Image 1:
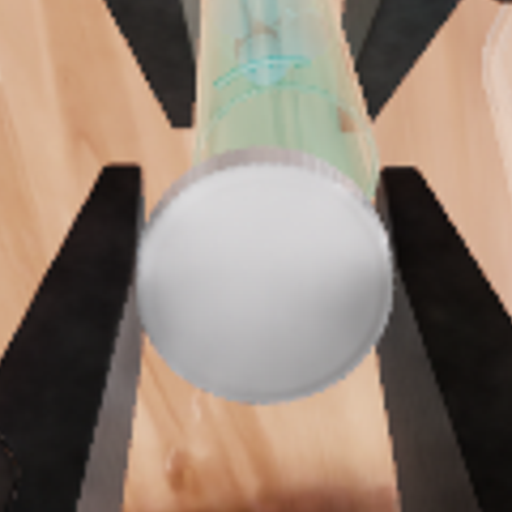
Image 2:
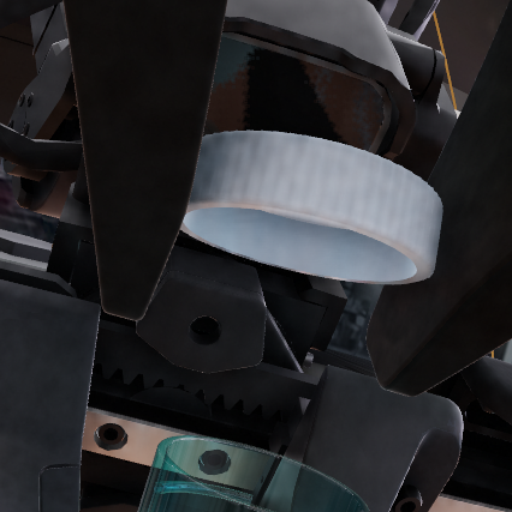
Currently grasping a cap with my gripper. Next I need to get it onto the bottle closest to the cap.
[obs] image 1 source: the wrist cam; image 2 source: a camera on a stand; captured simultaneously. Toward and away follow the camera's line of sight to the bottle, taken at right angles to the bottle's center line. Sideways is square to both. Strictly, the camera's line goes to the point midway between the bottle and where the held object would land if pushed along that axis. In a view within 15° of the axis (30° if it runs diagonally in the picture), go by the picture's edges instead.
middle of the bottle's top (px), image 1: [286, 171]
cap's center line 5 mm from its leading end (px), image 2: [308, 198]
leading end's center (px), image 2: [299, 247]
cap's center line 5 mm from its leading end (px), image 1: [264, 283]
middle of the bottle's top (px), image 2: [265, 475]
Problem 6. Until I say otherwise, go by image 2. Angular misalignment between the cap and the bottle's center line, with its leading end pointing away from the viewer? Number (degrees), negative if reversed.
-10
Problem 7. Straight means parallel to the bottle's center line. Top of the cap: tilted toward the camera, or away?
Away
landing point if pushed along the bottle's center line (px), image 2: [232, 467]
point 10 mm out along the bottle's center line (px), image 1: [291, 210]
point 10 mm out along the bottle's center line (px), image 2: [297, 380]
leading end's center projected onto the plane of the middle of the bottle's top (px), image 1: [255, 173]
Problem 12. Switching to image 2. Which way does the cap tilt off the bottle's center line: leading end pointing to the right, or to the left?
right
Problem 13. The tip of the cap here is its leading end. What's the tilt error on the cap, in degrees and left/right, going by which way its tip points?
4° right
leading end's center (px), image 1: [262, 266]
